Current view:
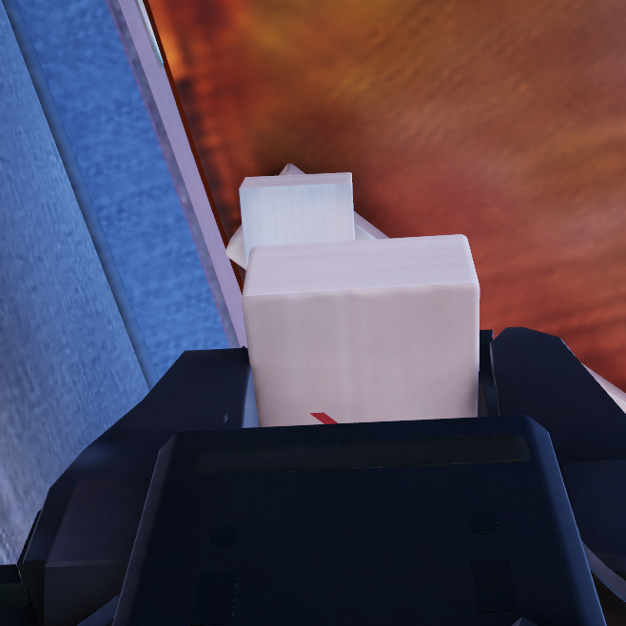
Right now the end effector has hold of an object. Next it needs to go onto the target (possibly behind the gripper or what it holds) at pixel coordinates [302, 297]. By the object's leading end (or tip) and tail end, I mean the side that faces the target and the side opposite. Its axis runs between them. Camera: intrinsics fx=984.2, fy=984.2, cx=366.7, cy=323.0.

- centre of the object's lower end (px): (369, 420)
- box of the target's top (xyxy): [237, 181, 363, 404]
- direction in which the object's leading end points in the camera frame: [-0.02, -0.51, 0.86]
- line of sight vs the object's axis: 36°
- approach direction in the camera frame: [-0.02, -0.33, 0.94]
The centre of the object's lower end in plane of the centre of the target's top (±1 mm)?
no
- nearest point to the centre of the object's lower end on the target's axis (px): (272, 526)
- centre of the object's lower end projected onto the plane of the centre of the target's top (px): (358, 231)
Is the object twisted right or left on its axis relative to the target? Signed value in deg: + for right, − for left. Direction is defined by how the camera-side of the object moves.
-1
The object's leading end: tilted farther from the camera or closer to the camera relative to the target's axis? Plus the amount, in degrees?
11° closer
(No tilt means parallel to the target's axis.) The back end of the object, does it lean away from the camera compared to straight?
Yes
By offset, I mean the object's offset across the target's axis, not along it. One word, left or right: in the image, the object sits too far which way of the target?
right
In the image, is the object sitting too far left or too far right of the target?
Right
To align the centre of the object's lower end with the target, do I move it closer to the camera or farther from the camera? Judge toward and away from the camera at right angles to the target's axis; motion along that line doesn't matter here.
farther
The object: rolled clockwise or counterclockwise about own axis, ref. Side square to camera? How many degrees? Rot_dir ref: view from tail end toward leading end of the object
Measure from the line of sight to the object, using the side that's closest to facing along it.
1° counterclockwise
